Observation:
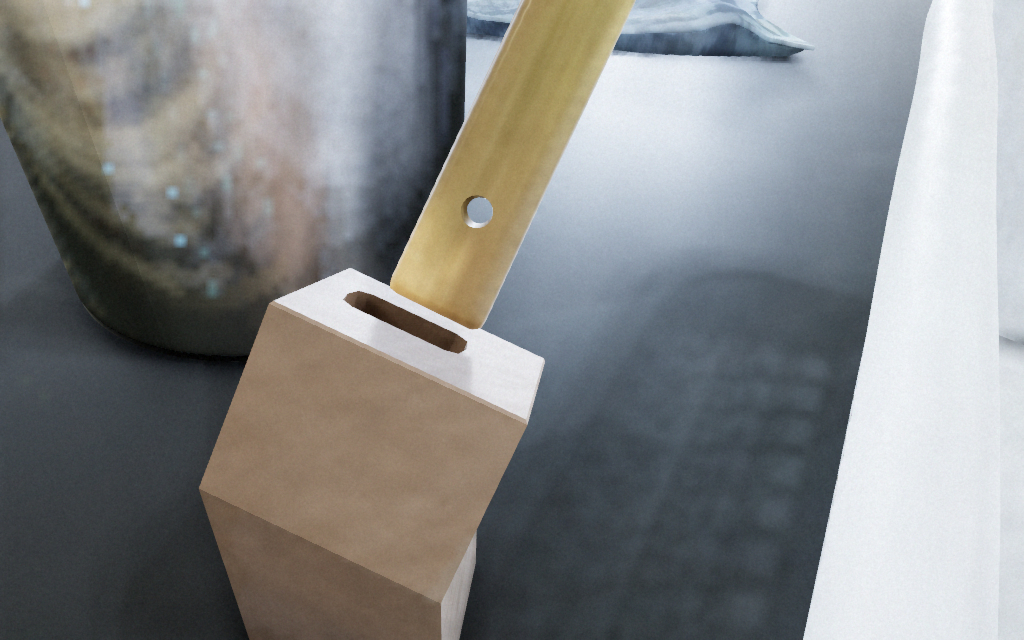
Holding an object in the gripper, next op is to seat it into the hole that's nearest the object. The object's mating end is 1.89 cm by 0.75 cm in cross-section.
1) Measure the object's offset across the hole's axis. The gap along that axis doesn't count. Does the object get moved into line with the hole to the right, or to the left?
left
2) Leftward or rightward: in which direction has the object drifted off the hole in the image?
Rightward
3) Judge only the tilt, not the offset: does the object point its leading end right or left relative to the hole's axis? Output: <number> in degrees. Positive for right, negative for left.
-1.3
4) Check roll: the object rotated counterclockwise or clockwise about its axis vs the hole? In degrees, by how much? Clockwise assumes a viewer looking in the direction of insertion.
0.8 degrees counterclockwise
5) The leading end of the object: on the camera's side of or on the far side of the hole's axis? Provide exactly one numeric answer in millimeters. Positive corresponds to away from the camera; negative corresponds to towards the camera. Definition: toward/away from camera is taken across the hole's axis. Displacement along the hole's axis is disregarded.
-1.3
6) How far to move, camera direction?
1.3 mm away from the camera.
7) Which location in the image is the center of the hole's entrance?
(407, 321)
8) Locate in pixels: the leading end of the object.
(433, 310)
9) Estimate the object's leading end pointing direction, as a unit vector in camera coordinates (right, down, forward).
[-0.43, 0.88, 0.22]
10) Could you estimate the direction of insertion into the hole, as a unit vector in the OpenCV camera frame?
[-0.41, 0.88, 0.23]
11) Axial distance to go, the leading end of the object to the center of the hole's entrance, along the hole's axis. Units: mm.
4.2 mm
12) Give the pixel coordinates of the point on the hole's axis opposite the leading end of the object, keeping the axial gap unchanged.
(415, 300)
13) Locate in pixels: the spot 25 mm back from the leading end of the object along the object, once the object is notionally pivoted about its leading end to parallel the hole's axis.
(488, 184)
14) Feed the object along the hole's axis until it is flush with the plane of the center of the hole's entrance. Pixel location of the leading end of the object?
(424, 330)
